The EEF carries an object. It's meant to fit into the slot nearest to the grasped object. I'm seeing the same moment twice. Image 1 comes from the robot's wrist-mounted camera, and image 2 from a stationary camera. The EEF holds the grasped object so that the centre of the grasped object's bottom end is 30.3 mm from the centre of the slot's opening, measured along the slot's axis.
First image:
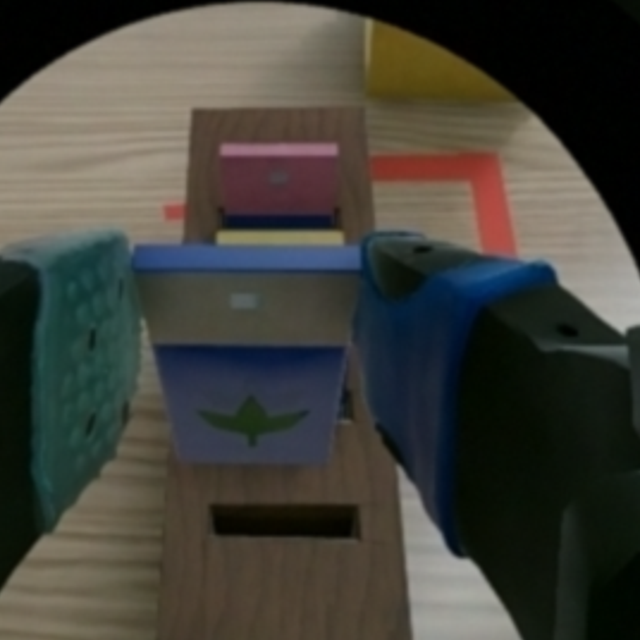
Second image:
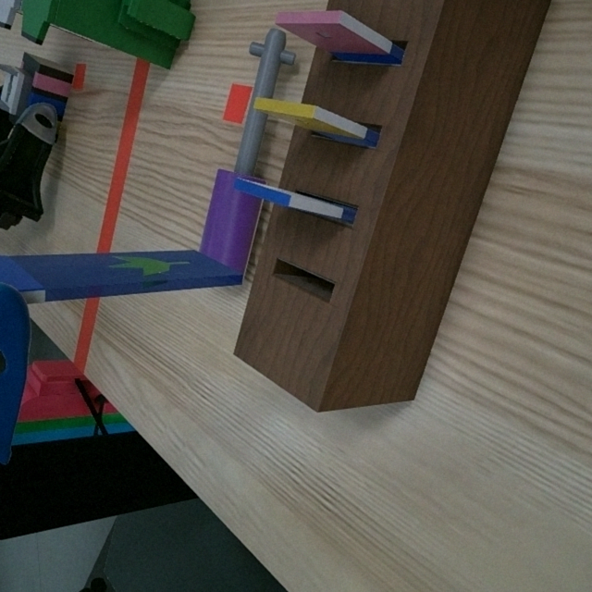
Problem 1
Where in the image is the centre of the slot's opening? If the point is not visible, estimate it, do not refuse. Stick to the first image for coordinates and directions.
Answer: [282, 521]

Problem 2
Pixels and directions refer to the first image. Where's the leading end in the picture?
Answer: [253, 454]

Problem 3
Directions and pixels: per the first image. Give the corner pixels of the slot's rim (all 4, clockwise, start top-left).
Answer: [208, 503], [356, 506], [358, 540], [207, 536]

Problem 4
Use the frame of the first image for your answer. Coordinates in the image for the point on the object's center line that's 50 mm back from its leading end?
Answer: [249, 344]

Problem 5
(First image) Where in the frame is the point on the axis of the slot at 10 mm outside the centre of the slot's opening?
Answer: [282, 500]

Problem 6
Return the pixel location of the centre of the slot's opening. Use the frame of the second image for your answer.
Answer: [300, 278]

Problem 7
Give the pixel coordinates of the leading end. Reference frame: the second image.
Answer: [217, 266]

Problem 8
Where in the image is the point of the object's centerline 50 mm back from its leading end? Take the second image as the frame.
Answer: [42, 276]

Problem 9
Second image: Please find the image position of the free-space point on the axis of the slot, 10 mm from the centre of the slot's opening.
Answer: [278, 275]

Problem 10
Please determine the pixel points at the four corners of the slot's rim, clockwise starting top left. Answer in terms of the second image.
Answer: [275, 256], [334, 282], [328, 302], [270, 274]

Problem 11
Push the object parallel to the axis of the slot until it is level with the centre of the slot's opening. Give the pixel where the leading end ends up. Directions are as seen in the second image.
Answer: [290, 275]

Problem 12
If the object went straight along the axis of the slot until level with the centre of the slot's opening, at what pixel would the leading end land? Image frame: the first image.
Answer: [256, 523]

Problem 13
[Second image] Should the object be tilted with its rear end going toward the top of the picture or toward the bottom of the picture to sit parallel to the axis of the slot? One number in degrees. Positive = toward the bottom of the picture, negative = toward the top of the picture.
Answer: -8

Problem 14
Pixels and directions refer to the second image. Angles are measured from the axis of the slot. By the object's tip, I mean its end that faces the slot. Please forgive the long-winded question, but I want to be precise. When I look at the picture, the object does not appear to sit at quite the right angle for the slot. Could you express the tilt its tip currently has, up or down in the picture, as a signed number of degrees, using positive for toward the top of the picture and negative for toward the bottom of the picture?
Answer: +8°

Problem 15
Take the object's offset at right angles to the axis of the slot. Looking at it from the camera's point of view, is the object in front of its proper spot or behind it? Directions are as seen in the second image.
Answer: behind

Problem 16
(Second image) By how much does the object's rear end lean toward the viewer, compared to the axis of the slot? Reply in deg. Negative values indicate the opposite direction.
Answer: -1

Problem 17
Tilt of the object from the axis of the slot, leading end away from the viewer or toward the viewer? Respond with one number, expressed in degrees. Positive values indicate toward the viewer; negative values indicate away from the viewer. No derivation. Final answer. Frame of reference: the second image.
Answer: 1

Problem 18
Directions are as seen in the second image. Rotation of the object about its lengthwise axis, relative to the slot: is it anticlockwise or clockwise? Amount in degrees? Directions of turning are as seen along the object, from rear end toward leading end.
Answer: 0°

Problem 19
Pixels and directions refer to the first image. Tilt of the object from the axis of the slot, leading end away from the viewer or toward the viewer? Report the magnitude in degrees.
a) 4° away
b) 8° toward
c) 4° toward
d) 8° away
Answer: d
